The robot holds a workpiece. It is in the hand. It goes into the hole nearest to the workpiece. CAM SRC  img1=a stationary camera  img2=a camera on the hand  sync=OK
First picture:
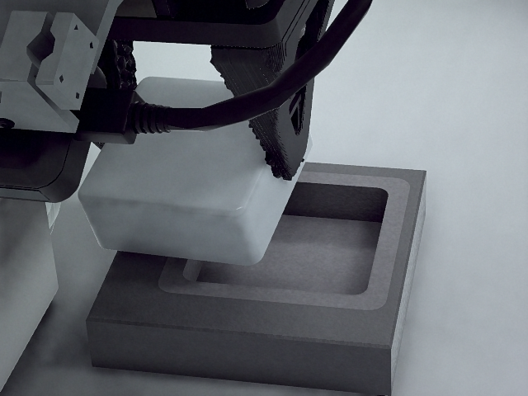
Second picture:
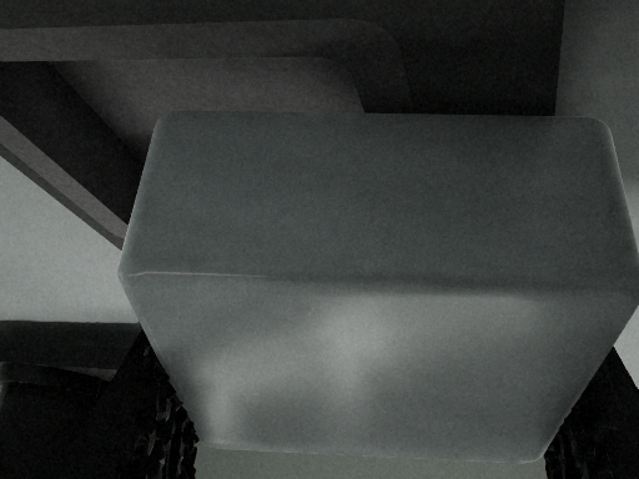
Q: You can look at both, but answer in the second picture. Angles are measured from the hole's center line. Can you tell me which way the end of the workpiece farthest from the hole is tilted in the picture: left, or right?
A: Right
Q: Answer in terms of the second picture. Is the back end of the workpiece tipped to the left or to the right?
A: right
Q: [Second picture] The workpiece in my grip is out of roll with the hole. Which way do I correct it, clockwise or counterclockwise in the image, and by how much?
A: Counterclockwise, by 10.1°.
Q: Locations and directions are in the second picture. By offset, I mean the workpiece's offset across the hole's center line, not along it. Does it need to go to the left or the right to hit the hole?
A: left
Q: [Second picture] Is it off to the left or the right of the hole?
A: right
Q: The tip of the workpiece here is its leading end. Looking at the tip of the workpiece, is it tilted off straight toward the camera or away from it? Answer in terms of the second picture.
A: Away
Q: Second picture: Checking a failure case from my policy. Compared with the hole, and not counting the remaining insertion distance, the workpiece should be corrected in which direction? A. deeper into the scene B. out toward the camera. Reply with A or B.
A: A
